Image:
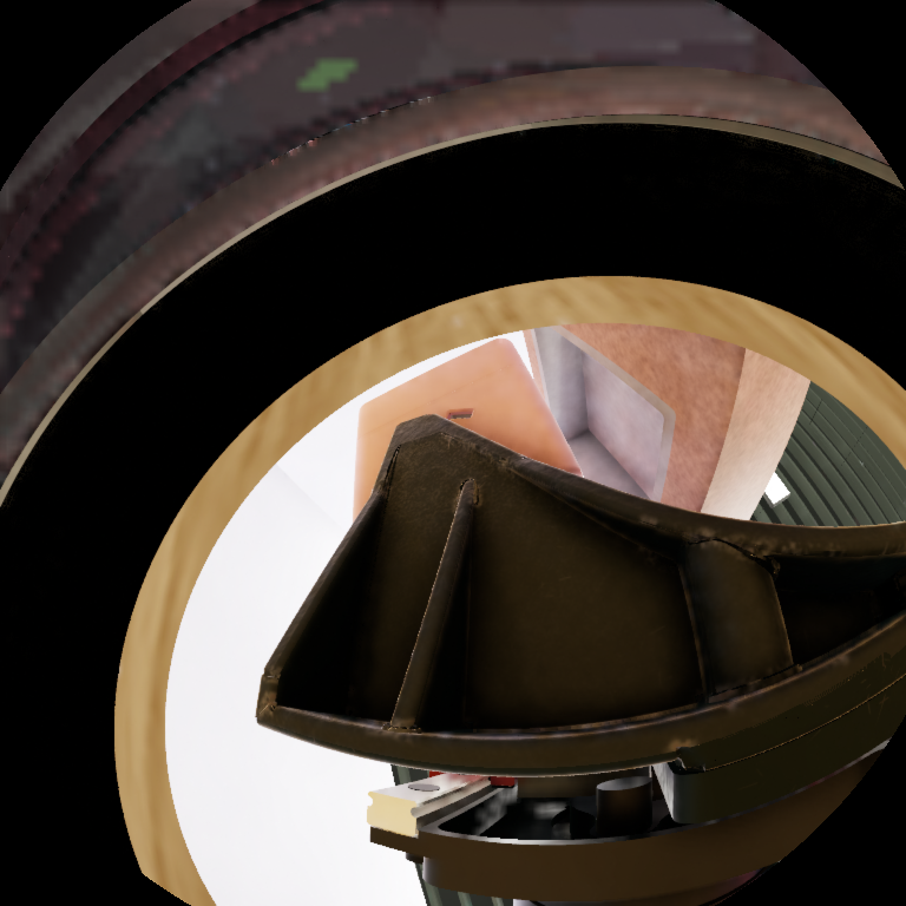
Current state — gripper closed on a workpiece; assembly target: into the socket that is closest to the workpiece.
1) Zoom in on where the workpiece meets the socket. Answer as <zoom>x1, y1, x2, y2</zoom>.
<zoom>440, 240, 830, 630</zoom>
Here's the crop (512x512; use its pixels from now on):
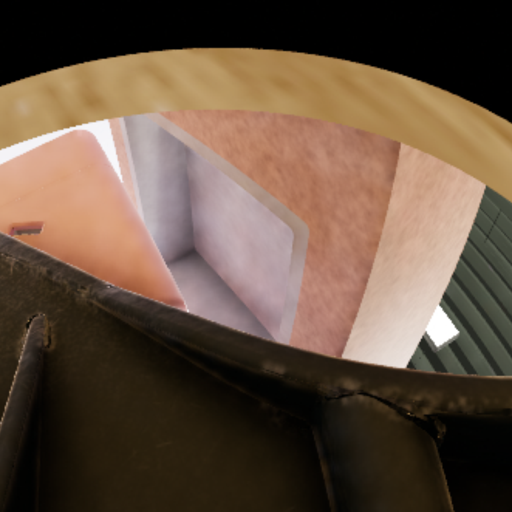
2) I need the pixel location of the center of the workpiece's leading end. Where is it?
(159,274)
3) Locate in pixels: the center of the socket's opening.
(199,257)
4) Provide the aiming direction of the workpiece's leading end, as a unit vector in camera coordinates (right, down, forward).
[0.89, -0.39, -0.21]
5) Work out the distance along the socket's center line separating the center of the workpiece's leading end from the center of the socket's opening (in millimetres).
11.3
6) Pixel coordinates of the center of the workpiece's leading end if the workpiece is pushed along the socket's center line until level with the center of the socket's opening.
(197,255)
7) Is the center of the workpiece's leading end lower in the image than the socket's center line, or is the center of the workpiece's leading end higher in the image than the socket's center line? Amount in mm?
0.6 mm higher
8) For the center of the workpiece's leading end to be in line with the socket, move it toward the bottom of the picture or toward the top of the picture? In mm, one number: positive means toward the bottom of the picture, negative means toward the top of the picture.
0.6
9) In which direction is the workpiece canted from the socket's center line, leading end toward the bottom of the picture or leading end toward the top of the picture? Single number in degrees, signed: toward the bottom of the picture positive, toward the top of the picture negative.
3
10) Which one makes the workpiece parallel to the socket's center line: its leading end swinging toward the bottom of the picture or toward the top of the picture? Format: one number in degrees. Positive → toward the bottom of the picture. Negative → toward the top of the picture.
-3
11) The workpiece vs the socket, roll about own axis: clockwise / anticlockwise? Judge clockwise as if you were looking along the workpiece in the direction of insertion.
clockwise
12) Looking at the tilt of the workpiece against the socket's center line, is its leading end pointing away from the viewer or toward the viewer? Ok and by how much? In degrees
12° toward
